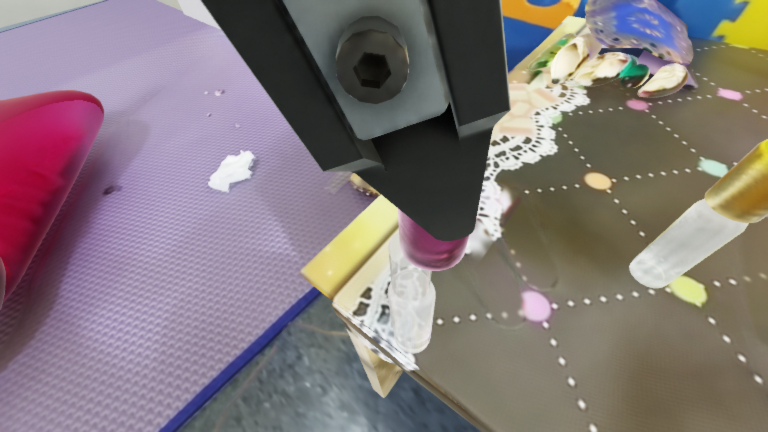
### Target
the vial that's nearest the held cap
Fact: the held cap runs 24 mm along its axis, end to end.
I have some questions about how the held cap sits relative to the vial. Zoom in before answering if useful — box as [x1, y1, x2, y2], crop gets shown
[350, 180, 500, 330]
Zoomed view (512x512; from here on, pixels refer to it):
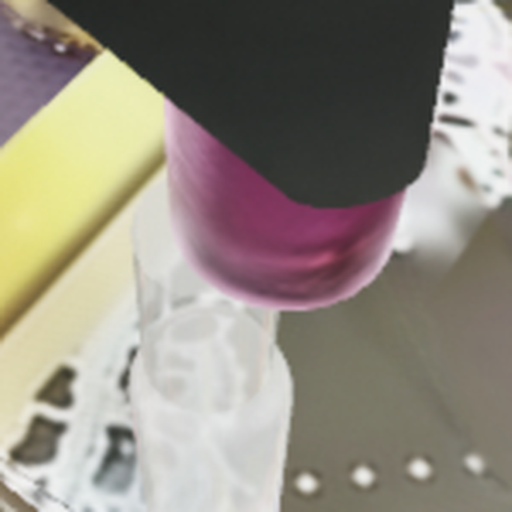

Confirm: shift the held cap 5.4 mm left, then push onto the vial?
Yes. It's already straight, so go ahead.

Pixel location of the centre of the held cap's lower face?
x=281, y=212

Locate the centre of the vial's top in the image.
x=208, y=230

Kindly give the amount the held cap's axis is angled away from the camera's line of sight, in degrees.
36°

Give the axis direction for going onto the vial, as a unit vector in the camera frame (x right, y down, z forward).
[0.06, 0.62, 0.78]

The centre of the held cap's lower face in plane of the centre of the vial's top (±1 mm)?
no

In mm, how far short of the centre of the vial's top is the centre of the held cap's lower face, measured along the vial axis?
4.5 mm

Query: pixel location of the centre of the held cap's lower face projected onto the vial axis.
x=209, y=198

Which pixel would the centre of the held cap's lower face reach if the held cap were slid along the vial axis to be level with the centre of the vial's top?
x=277, y=244
